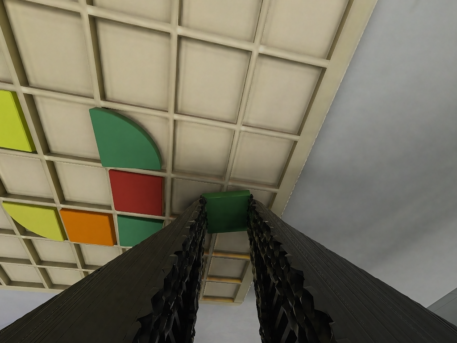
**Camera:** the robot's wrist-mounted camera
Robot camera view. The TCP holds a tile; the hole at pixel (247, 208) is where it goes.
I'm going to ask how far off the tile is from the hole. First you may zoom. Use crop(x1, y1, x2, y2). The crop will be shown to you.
crop(160, 110, 330, 280)
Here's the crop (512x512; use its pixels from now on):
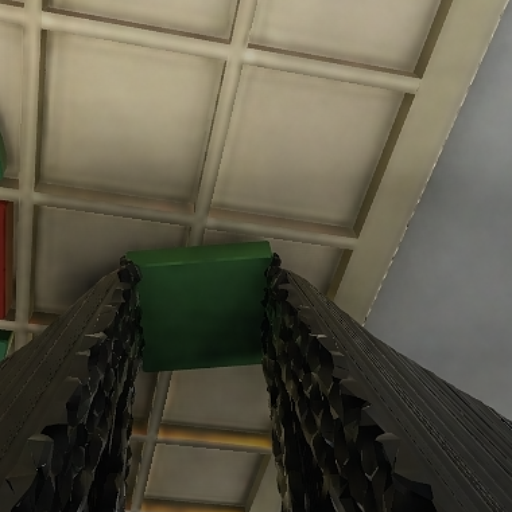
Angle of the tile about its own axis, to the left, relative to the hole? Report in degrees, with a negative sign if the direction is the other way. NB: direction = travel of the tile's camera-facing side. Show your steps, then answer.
Across its leading end, its midline runs from (135, 306) to (271, 295)
Matched to the hole, that would run from (135, 292) to (269, 309)
So it's rolled about 15° to the left
Answer: 15
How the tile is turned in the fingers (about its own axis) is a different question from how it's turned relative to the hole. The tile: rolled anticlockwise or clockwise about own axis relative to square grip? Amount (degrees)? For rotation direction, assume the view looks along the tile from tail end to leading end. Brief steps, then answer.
Across its leading end, its midline runs from (135, 306) to (271, 295)
Square in the fingers, that would run from (134, 300) to (271, 301)
So it's rolled about 6° anticlockwise
Answer: 6° anticlockwise
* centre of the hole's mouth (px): (262, 297)
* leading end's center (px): (203, 301)
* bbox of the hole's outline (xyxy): [178, 227, 354, 358]
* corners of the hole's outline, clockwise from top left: (204, 227), (354, 249), (311, 358), (178, 341)
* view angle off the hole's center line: 41°
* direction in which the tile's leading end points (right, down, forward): [-0.02, -0.47, 0.88]
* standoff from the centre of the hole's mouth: 0.5 mm
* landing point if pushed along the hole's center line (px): (203, 299)
